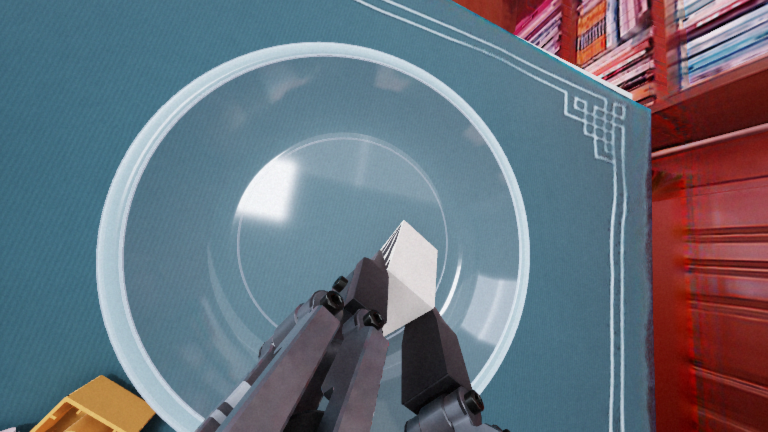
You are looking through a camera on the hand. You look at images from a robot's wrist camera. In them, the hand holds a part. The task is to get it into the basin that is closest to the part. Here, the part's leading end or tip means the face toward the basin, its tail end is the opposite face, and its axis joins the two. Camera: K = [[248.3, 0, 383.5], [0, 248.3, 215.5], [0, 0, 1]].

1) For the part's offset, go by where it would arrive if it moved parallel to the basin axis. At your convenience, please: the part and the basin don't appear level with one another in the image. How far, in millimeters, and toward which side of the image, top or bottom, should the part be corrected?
Toward the top, 21.7 mm

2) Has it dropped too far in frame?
Yes

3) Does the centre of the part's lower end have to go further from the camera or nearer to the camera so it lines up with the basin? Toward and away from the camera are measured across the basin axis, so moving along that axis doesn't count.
Nearer

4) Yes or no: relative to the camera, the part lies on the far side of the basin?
Yes
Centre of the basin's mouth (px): [368, 235]
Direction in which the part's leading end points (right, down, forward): [-0.30, 0.10, 0.95]

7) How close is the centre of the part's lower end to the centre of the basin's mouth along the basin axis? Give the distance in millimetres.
Unclear when looking along the axis: roughly 0 to 14 mm. A side view would settle it.
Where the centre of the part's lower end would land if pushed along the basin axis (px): [386, 277]
